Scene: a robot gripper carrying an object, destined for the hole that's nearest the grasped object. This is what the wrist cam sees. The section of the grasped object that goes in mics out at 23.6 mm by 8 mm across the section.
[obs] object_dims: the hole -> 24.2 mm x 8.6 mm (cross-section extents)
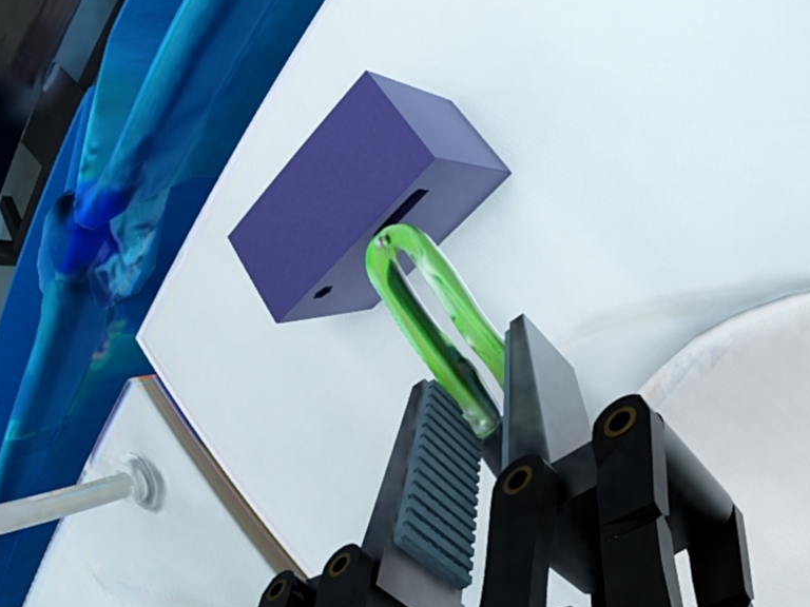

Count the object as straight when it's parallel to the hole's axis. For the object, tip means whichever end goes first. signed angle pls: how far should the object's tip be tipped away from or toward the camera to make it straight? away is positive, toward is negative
-3°
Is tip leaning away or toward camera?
away
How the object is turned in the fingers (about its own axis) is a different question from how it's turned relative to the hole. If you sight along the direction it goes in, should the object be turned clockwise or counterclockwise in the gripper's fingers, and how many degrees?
Counterclockwise, 8 degrees
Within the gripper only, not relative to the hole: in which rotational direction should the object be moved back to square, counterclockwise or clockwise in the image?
Counterclockwise
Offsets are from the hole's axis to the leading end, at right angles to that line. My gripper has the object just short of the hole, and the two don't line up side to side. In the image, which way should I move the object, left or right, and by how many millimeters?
Right, 8.1 mm
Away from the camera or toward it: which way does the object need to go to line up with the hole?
away
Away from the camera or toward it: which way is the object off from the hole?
toward
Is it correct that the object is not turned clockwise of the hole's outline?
No
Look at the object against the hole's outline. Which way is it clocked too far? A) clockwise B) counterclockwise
A
